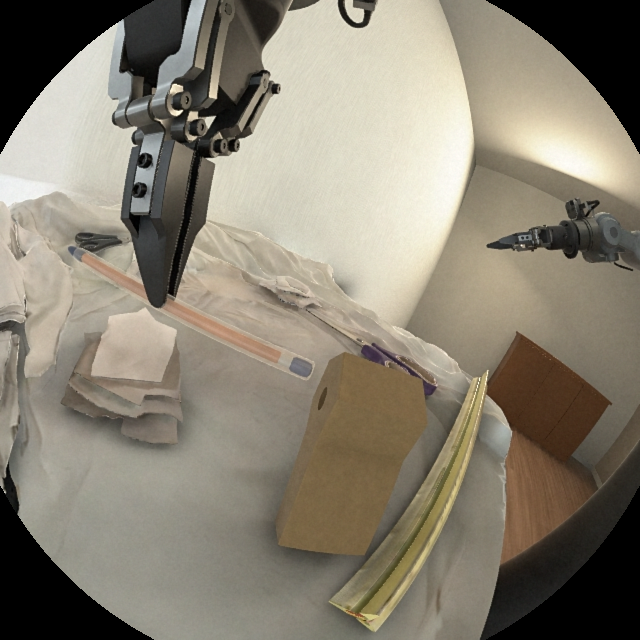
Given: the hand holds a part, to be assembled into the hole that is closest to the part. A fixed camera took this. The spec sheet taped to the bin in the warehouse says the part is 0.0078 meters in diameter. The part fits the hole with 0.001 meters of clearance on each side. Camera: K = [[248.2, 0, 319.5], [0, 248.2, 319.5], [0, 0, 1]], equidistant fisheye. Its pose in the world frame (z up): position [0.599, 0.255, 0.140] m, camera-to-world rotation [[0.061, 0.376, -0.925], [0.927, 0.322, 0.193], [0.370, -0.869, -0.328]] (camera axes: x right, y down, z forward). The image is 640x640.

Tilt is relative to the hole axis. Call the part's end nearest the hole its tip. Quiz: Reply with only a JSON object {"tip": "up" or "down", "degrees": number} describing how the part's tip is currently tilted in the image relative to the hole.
{"tip": "down", "degrees": 3}

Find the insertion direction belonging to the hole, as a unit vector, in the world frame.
[0.10, 1.00, 0.00]

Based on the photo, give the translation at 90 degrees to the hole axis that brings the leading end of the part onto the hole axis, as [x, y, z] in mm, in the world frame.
[1.5, -0.1, -9.2]

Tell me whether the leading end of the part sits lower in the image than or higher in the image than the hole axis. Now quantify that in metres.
higher, 0.009 m

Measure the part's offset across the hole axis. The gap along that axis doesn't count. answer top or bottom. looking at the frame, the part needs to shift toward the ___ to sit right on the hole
bottom

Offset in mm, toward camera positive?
4 mm

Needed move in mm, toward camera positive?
-4 mm

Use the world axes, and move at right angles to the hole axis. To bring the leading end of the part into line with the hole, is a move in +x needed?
yes

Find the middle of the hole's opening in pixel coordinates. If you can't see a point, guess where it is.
[322, 398]

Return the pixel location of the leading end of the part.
[311, 371]

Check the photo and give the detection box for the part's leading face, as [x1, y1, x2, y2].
[307, 362, 315, 381]

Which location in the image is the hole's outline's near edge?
[325, 399]

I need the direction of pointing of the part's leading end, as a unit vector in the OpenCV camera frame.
[0.91, 0.40, 0.09]

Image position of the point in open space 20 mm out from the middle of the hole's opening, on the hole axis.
[274, 381]

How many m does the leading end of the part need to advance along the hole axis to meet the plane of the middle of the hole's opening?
0.008 m

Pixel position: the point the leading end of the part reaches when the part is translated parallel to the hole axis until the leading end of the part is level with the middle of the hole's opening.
[331, 378]

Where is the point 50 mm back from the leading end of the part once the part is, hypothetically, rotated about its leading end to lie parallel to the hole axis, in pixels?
[191, 324]
